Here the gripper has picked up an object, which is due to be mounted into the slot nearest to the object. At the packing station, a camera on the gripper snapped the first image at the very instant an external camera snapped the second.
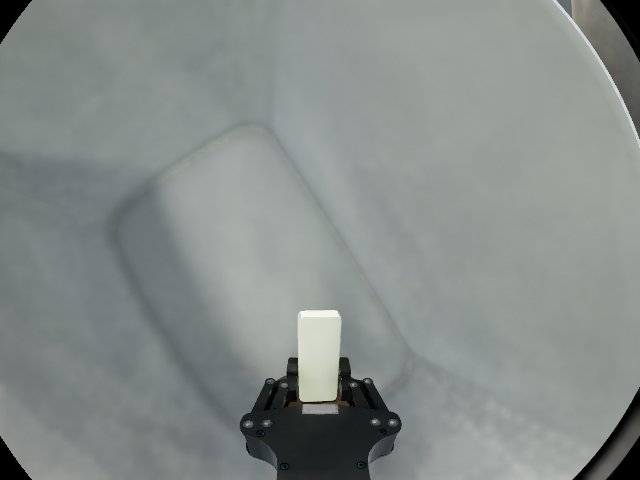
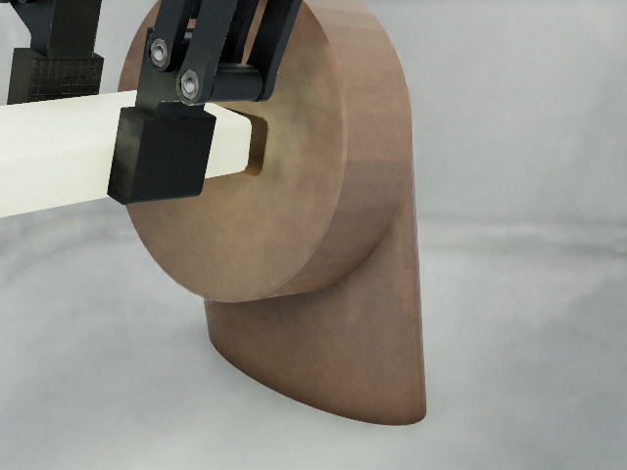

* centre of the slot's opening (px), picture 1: (319,397)
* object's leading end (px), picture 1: (317,397)
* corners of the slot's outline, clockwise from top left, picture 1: (300,394), (336,389), (340,400), (302,405)
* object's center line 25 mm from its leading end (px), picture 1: (318,374)
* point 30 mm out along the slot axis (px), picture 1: (319,374)
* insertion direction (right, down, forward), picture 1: [0.00, 0.96, 0.27]
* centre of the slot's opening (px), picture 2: (217,135)
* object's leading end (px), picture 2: (213,126)
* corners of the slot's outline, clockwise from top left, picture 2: (176,94), (269,119), (260,178), (169,149)
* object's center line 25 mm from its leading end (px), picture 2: (121,140)
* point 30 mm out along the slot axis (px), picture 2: (112,134)
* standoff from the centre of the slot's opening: 4 mm
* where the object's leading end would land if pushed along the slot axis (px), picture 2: (225,126)
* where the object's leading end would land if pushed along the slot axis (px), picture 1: (317,400)
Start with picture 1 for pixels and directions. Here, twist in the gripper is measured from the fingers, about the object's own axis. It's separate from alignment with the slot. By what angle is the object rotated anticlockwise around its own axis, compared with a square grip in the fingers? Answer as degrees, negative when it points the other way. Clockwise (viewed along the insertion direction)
3
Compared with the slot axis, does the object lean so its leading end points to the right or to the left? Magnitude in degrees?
1 degree left
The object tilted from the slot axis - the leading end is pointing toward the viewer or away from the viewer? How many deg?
8 degrees toward
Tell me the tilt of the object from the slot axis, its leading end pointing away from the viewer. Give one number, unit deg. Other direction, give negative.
-8
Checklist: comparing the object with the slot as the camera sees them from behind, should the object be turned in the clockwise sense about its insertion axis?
No
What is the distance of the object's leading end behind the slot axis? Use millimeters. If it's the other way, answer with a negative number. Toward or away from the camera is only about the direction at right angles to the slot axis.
-3
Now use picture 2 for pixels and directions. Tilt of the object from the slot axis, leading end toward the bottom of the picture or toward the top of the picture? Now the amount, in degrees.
7 degrees up
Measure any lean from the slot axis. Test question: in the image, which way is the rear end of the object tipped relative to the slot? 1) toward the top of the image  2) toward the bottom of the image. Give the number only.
2
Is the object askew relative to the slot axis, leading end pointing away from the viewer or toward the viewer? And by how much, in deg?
4 degrees toward
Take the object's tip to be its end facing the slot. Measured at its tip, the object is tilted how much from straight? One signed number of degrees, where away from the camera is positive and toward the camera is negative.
-4°
